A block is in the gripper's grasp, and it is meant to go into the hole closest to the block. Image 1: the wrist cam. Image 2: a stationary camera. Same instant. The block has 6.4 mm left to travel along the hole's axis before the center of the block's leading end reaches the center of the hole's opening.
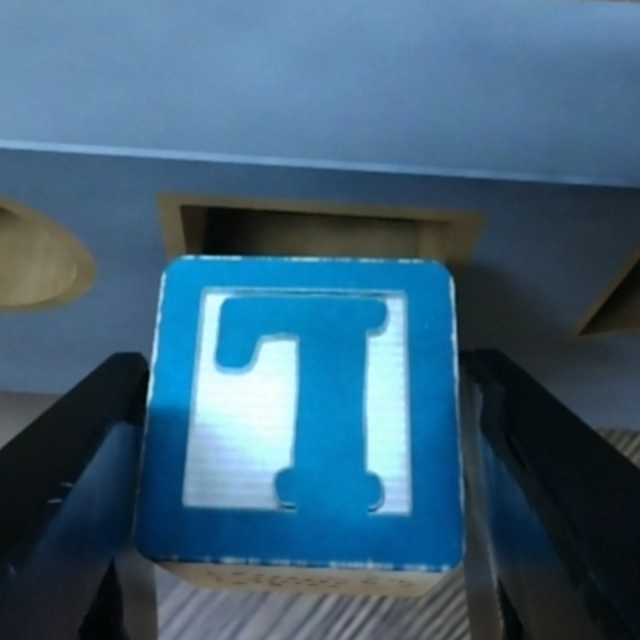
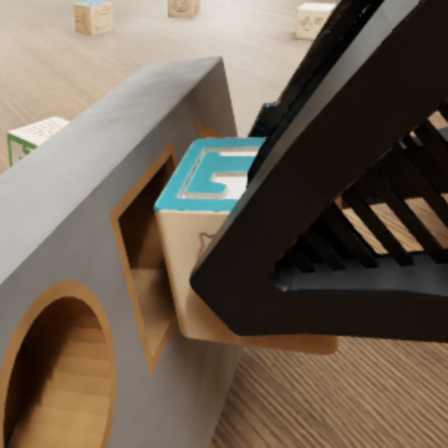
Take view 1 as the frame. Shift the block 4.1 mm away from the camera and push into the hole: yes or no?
No. Tilt the block's back end 3° toward the camera, pivoting on its leading end. Turn it 5° clockwise, as seen from its back end. Then make that move, and push it straight in.
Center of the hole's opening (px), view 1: [312, 275]
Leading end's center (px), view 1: [310, 308]
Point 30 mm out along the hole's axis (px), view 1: [302, 519]
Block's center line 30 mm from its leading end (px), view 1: [302, 578]
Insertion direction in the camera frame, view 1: [0.05, -0.85, 0.52]
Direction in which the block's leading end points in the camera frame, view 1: [0.04, -0.88, 0.47]
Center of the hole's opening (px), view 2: [162, 248]
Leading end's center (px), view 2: [186, 232]
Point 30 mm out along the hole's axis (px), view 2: [302, 250]
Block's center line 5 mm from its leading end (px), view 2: [208, 233]
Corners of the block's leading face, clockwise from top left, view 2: [193, 138], [214, 249], [177, 337], [150, 209]
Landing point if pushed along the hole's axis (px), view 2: [158, 232]
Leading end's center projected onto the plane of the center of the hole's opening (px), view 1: [312, 260]

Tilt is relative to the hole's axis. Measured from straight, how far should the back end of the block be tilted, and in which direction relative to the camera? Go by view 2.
2°, toward the camera

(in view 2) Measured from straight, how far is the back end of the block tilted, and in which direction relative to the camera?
2°, away from the camera

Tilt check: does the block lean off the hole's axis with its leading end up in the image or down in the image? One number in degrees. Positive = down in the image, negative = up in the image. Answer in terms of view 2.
-2

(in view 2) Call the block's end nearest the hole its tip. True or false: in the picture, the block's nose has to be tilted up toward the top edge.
False
